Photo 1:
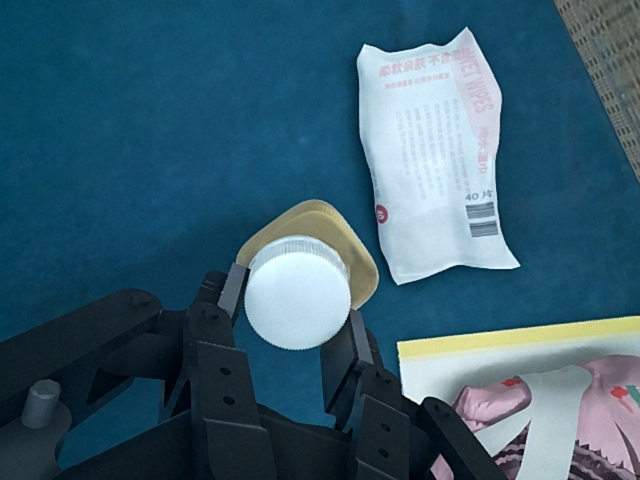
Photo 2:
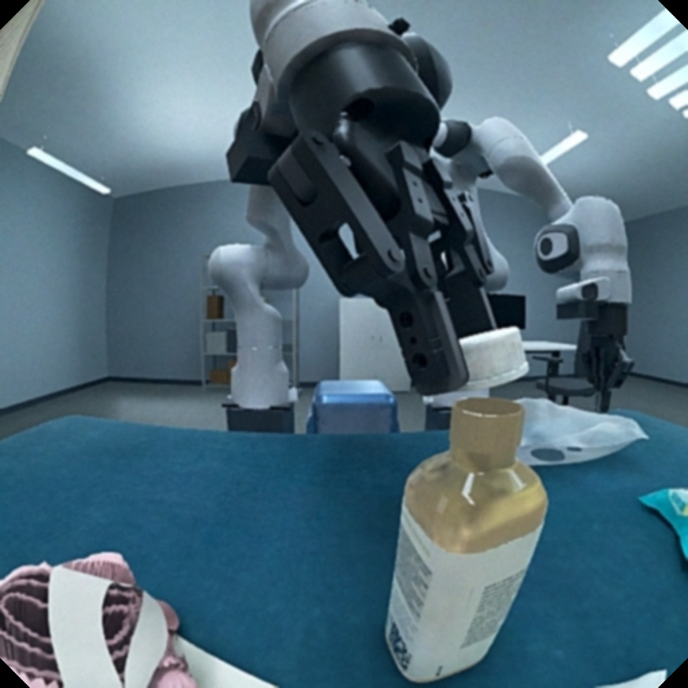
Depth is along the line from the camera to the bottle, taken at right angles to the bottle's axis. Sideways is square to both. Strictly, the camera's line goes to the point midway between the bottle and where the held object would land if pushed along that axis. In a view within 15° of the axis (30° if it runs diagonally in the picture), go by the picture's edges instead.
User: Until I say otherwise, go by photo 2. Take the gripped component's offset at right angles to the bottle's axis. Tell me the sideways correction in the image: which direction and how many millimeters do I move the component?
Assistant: Right, 1.6 mm
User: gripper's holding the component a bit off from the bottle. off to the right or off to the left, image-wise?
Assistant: to the left
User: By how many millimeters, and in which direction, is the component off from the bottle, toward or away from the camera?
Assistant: 5.3 mm away from the camera
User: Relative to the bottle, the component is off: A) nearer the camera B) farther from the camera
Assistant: B
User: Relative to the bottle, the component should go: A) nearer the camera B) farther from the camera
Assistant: A
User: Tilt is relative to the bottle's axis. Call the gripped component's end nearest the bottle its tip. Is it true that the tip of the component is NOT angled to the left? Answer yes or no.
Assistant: yes
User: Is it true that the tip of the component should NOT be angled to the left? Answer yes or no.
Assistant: no
